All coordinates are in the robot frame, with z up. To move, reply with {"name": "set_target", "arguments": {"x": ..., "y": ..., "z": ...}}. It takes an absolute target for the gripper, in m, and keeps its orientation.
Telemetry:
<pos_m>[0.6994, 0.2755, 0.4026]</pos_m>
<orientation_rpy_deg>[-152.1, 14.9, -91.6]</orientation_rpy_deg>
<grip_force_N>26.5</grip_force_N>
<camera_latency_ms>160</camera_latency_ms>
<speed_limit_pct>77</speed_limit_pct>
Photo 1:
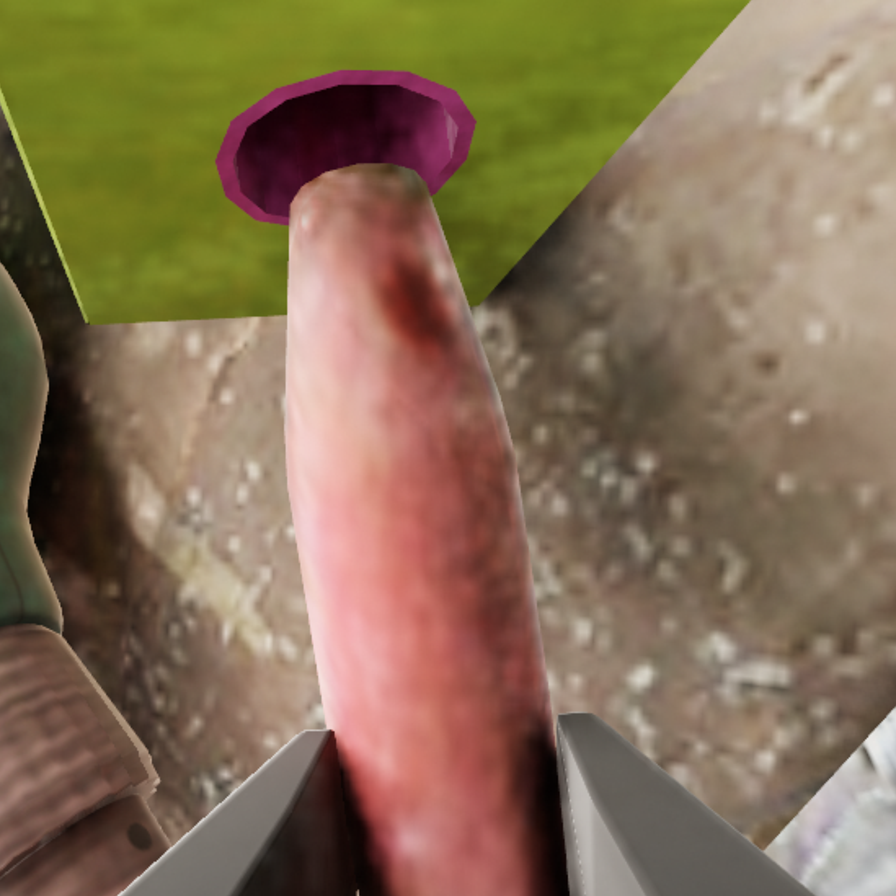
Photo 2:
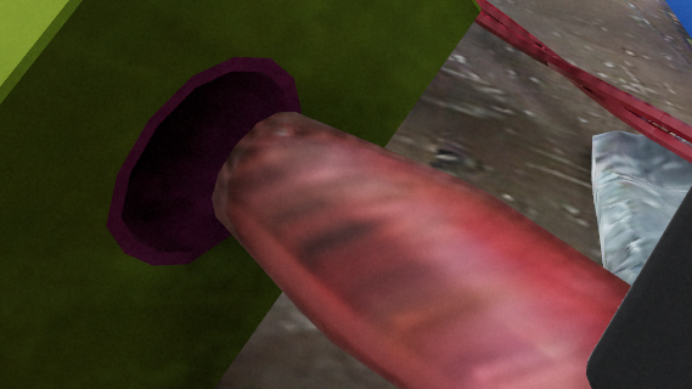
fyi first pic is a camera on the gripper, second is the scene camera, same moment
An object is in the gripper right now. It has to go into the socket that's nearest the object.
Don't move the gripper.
{"name": "set_target", "arguments": {"x": 0.6994, "y": 0.2755, "z": 0.4026}}
